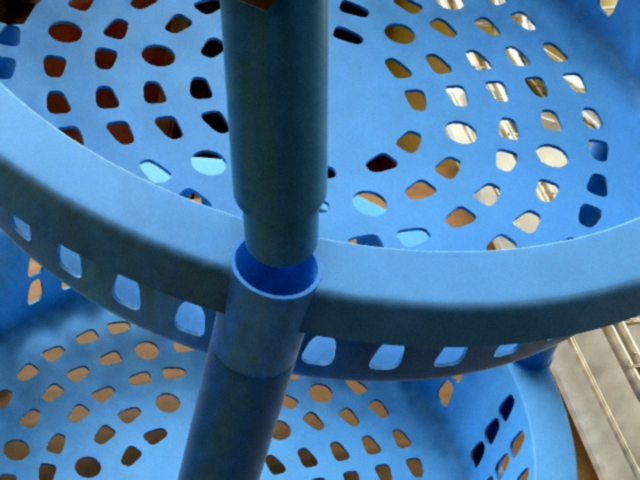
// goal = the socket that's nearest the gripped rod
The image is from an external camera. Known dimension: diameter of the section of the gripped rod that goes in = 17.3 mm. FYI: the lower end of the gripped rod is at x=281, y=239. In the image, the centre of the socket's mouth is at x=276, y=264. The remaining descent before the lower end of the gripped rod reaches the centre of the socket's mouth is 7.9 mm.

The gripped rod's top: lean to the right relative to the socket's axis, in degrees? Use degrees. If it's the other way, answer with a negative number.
-10
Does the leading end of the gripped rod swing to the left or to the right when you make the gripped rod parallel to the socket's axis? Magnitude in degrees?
10° left
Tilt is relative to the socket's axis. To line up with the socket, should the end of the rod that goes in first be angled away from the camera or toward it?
toward
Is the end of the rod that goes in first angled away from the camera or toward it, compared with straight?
away
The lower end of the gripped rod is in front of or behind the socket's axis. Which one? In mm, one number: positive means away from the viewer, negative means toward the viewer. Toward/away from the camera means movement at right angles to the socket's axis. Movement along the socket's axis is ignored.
0
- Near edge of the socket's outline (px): x=268, y=293
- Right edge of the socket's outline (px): x=316, y=274
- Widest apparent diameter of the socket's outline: 82 px
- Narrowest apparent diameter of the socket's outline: 58 px
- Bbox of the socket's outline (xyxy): [236, 234, 316, 294]
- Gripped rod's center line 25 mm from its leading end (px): x=279, y=169
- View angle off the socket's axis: 45°
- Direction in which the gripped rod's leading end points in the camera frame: [0.00, 0.62, 0.78]
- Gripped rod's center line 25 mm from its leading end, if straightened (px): x=302, y=162
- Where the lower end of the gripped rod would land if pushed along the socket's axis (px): x=275, y=262
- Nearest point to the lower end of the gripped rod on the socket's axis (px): x=282, y=241
